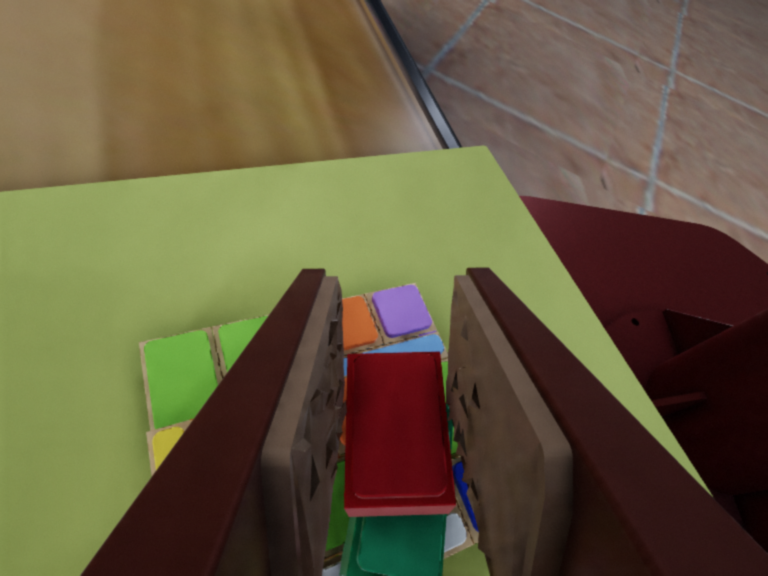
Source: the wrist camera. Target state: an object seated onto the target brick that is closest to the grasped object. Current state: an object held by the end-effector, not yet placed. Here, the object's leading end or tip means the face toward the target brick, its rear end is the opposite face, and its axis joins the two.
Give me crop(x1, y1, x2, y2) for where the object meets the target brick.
crop(190, 216, 550, 576)
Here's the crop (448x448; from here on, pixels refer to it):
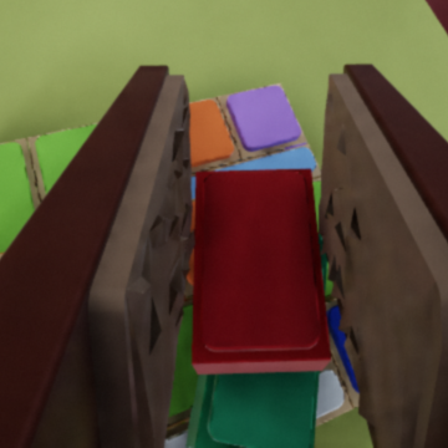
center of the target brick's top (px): x=273, y=326
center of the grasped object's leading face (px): x=256, y=277
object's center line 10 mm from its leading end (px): x=257, y=255
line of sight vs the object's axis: 15 degrees
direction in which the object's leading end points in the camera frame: [0.01, 0.55, 0.83]
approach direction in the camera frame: [-0.22, 0.52, 0.83]
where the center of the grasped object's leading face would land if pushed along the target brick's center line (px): x=248, y=284
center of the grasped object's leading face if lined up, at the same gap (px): x=282, y=320
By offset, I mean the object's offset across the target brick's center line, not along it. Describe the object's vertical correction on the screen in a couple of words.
Move it down
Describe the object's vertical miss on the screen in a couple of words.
Too far up
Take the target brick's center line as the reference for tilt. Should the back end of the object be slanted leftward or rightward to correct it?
It should be slanted rightward.
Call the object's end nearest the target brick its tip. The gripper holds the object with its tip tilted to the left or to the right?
The tip is tilted to the right.
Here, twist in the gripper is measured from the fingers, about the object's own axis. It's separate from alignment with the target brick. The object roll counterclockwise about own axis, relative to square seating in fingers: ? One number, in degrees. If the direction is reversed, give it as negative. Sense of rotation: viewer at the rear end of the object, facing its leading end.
1
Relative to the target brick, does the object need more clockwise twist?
Yes.
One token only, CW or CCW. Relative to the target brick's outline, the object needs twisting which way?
CW
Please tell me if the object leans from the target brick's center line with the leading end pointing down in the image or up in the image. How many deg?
1 degree down
